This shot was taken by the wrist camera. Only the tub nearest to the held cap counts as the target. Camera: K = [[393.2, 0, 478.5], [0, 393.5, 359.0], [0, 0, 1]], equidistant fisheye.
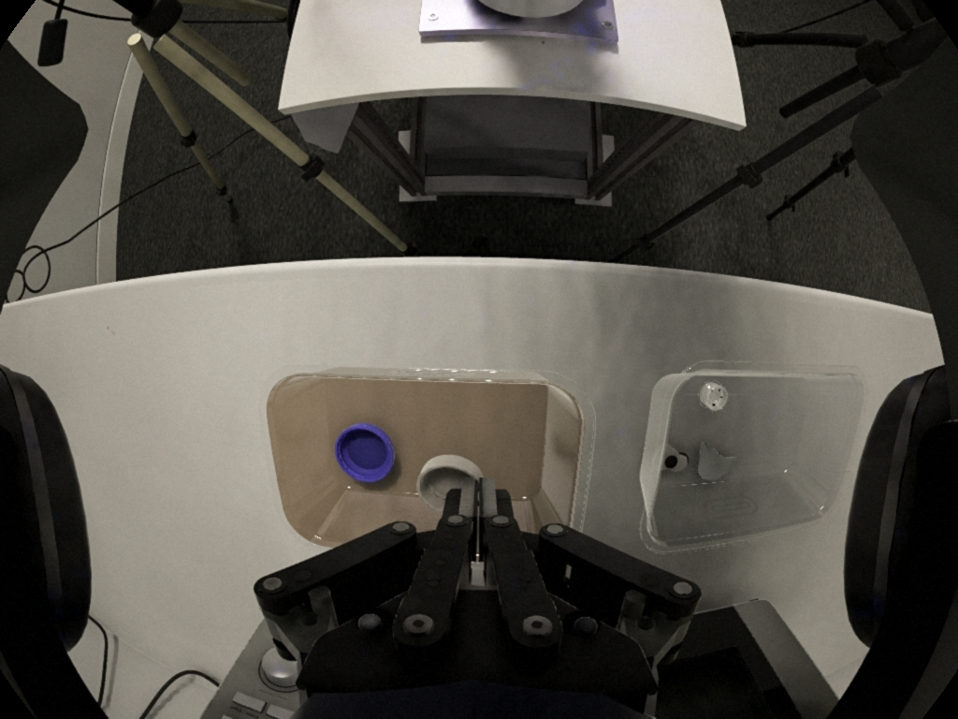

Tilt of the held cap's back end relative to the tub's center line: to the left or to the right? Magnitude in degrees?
0°

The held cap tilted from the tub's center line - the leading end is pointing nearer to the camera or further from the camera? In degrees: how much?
12° nearer

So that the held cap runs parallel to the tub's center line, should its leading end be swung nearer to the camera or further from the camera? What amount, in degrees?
12° further

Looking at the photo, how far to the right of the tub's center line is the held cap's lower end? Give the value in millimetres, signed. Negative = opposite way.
17.2

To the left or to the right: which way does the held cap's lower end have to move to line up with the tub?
left

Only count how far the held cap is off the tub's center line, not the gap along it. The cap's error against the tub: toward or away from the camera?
Toward

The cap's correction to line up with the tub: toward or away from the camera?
Away

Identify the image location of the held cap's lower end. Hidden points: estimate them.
(452, 479)

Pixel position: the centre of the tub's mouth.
(415, 480)

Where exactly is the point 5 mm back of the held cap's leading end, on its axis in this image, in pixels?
(450, 486)

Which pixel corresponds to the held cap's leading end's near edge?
(460, 455)

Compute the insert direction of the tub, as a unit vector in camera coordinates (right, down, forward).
[0.04, -0.18, 0.98]

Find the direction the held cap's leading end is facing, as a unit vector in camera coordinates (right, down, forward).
[0.10, -0.37, 0.92]

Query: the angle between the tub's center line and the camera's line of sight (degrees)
30

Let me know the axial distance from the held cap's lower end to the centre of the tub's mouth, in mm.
6.8

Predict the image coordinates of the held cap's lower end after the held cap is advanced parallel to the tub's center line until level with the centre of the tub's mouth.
(453, 473)

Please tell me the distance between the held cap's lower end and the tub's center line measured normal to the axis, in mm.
20.1
